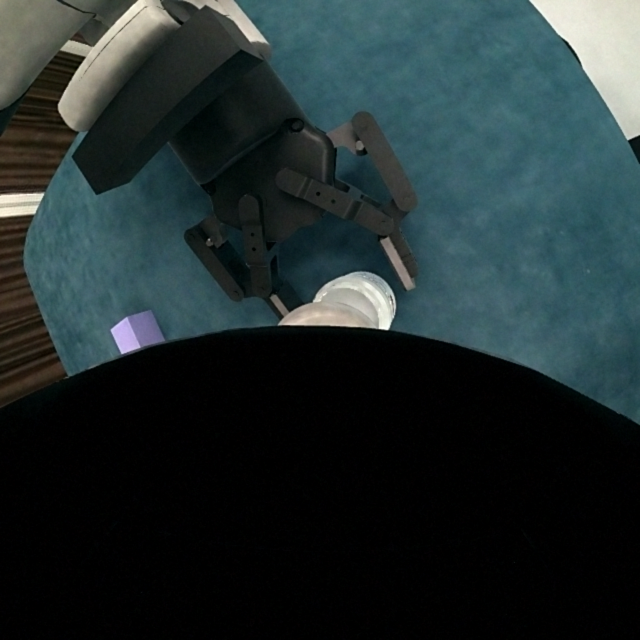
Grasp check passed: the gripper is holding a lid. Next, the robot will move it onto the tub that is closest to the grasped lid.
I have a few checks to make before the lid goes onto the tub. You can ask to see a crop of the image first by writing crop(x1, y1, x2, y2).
crop(250, 230, 460, 440)
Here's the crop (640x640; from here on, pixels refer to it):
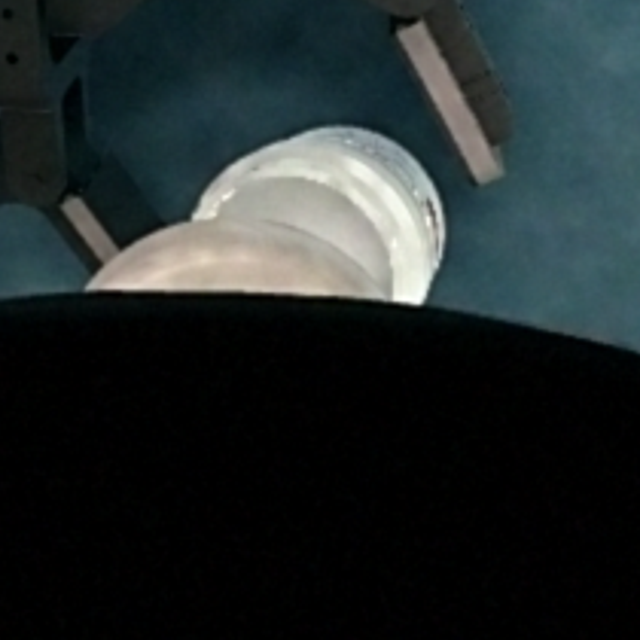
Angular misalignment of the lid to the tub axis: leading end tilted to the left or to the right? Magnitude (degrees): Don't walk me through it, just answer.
19° left
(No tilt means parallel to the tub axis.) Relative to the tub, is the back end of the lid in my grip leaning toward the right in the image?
Yes
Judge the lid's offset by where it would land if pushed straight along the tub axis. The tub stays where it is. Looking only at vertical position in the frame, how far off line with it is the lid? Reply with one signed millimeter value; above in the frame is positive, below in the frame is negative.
-6.4 mm
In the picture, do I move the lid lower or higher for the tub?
Move it higher in the picture.
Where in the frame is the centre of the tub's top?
(288, 280)
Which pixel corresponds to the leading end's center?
(232, 388)
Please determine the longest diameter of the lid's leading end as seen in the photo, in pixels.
353
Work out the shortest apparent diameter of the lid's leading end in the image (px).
319
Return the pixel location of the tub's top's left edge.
(180, 270)
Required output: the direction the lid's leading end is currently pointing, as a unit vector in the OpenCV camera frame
[0.02, -0.32, 0.95]
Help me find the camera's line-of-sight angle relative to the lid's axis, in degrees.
25
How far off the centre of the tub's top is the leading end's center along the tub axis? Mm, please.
39.7 mm
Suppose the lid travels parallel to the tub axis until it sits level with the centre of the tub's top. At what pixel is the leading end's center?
(298, 314)
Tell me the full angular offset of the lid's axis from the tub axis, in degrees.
19
